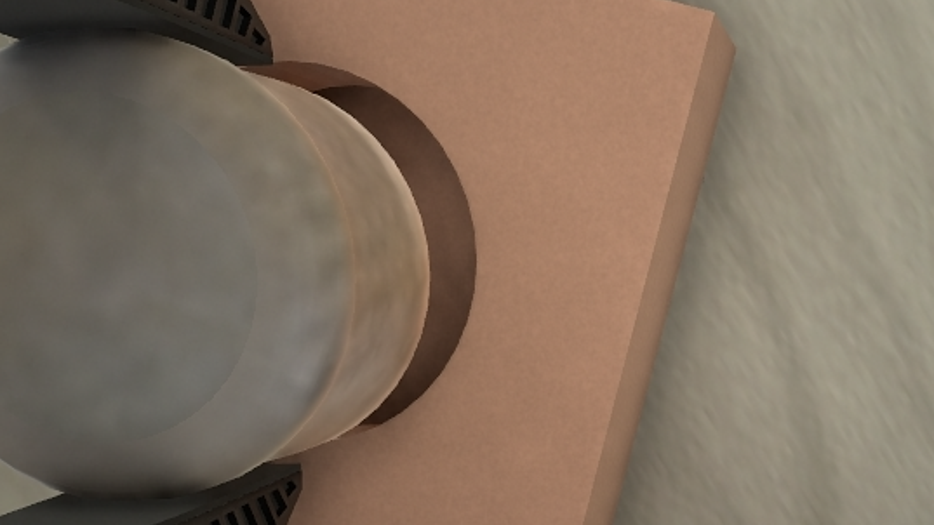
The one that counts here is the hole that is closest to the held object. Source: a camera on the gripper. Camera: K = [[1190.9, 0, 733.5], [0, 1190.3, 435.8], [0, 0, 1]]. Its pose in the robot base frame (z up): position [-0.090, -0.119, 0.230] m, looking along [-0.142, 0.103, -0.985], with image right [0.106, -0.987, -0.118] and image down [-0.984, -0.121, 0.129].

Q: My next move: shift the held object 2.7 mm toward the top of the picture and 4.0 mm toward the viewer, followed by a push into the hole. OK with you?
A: Yes. It's already straight, so go ahead.
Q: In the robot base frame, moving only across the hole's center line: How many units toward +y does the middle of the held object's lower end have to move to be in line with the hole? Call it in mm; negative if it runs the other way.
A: -3.8
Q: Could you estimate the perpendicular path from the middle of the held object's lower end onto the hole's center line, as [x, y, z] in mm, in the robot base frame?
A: [3.0, -3.8, 0.0]
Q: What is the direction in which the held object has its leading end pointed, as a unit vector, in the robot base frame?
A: [0.01, 0.02, -1.00]
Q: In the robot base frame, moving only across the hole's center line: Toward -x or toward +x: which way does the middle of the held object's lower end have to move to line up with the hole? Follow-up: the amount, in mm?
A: 3.0 mm +x
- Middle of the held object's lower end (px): (250, 270)
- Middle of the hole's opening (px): (294, 255)
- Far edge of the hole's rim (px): (117, 250)
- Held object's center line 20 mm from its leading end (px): (186, 270)
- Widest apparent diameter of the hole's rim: 384 px
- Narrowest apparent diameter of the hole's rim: 353 px
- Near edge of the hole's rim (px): (476, 260)
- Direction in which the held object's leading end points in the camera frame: [0.10, -0.14, 0.99]
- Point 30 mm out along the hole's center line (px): (199, 251)
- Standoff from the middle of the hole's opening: 7.6 mm
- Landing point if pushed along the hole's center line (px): (273, 270)
